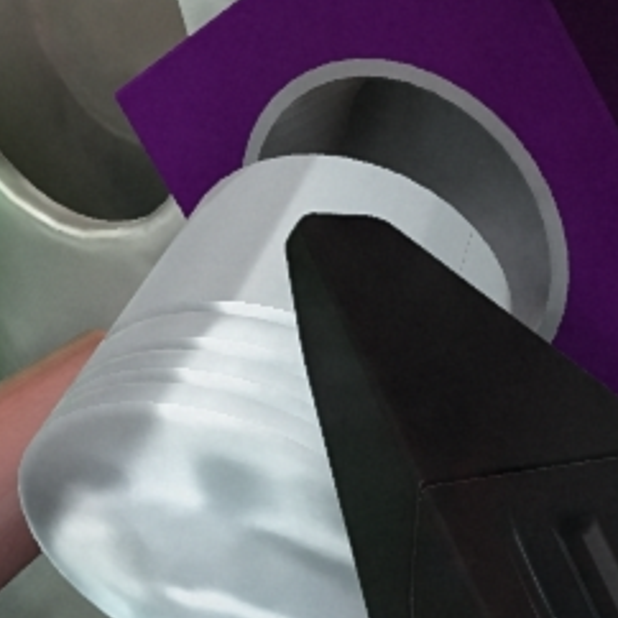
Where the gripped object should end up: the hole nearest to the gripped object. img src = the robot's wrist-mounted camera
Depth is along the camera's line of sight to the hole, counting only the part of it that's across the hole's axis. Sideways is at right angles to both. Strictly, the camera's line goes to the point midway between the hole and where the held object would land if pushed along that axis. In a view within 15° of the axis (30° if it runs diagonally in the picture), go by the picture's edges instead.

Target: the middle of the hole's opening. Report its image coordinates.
[389, 241]

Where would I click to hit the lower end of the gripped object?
[343, 295]

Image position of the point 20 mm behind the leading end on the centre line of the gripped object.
[295, 407]

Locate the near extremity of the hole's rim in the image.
[502, 145]

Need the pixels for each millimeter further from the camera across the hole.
5.7

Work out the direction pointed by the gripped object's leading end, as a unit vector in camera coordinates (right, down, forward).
[0.27, -0.57, 0.77]

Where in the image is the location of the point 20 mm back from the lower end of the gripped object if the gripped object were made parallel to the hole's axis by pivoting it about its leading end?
[251, 373]

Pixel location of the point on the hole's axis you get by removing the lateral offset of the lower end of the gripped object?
[354, 269]

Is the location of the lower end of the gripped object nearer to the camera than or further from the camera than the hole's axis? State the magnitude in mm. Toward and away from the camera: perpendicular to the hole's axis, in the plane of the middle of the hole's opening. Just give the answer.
4.5 mm further

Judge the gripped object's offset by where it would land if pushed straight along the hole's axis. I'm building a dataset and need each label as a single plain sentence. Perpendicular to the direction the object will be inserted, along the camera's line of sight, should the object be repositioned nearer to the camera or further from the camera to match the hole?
It should be repositioned nearer to the camera.

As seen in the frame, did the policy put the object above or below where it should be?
Below

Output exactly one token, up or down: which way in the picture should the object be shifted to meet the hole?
up

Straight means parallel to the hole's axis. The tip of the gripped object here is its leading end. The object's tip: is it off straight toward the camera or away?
Away, by 3°.

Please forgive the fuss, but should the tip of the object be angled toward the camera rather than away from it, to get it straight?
Yes

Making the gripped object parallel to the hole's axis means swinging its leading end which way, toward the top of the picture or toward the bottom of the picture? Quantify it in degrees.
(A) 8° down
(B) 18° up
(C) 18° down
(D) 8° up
C

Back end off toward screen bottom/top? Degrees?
Toward screen bottom, 18°
